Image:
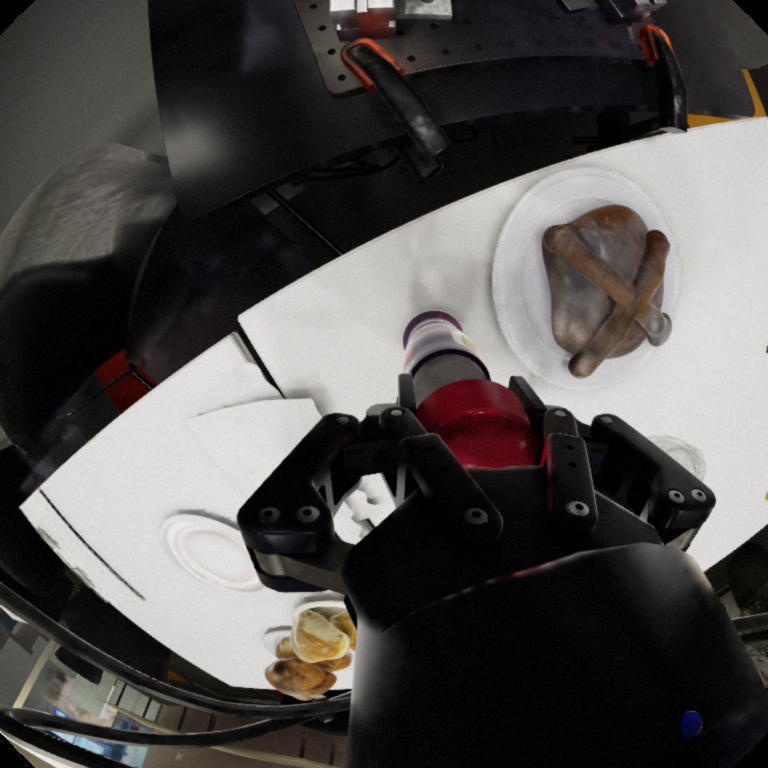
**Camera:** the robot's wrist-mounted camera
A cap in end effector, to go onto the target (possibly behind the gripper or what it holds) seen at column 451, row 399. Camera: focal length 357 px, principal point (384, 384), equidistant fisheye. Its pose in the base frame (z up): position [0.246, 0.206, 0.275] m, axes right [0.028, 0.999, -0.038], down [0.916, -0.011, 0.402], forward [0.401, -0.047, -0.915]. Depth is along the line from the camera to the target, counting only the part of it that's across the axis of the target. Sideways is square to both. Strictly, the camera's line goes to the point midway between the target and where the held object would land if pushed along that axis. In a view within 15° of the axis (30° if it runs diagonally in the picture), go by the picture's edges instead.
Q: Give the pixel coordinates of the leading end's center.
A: (468, 429)
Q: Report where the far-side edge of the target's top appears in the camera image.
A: (462, 432)
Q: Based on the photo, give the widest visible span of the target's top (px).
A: 81 px
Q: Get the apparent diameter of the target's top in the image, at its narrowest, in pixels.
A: 71 px
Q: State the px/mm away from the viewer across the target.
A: 1.7
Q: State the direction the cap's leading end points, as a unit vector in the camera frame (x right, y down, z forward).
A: [0.04, -0.52, 0.86]
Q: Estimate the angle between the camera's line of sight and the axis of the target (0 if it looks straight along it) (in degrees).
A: 27°
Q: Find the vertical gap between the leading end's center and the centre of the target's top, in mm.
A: 35 mm
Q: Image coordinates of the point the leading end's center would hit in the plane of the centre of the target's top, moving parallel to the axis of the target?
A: (457, 394)
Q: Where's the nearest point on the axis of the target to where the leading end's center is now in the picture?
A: (462, 435)
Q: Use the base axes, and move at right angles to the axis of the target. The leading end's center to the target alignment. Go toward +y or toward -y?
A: -y
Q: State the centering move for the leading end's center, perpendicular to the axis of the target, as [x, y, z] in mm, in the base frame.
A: [2.7, -2.5, 0.0]
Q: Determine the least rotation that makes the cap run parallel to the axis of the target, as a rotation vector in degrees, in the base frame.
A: [0, -7, 0]
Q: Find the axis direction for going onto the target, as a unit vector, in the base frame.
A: [0.00, 0.00, -1.00]
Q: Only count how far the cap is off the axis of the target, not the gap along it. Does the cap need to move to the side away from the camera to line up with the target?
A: Yes
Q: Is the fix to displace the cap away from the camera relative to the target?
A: Yes
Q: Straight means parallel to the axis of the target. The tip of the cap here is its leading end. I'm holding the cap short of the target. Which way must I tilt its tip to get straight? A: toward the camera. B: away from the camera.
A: B
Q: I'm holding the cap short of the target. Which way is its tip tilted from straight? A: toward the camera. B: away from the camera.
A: A
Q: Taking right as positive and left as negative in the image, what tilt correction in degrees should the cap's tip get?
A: -3°
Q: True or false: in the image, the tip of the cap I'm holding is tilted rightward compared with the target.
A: True
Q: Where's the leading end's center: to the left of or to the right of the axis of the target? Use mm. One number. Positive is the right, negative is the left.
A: +3
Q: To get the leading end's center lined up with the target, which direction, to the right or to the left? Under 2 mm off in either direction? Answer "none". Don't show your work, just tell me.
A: Left
